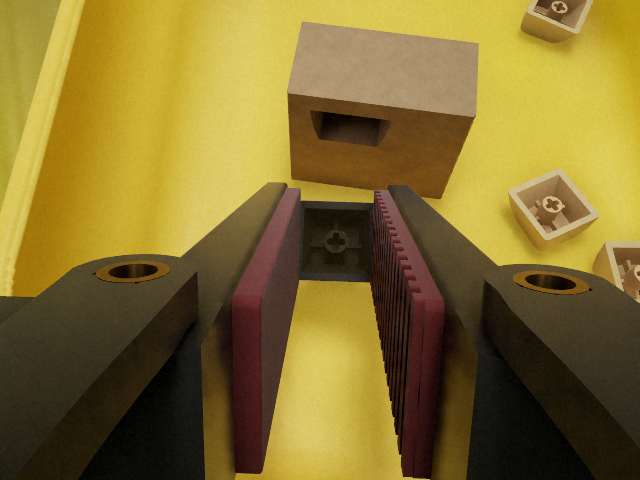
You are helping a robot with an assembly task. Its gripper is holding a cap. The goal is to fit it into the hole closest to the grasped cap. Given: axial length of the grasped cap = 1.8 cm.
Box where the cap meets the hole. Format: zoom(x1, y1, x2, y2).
zoom(230, 60, 470, 300)
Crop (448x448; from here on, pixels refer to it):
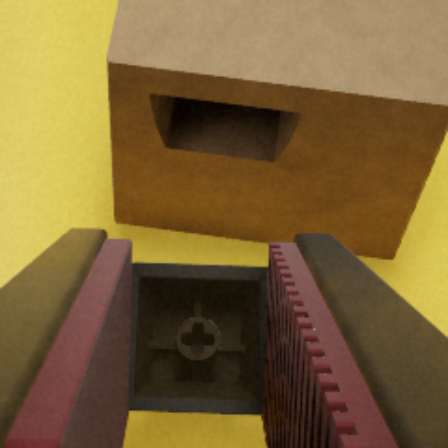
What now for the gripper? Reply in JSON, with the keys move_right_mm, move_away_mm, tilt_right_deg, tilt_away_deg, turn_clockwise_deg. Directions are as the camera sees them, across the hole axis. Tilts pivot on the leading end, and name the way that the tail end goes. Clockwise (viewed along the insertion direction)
{"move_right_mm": 0.2, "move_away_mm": -0.2, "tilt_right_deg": -7, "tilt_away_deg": -12, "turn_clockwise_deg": 0}
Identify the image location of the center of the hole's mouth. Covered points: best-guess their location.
[222, 130]
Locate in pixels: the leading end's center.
[199, 273]
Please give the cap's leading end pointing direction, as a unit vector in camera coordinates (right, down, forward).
[0.03, -0.97, 0.24]
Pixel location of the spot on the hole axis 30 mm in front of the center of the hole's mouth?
[192, 331]
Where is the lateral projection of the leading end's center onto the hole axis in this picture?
[201, 273]
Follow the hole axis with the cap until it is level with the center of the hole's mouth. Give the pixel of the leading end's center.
[220, 130]
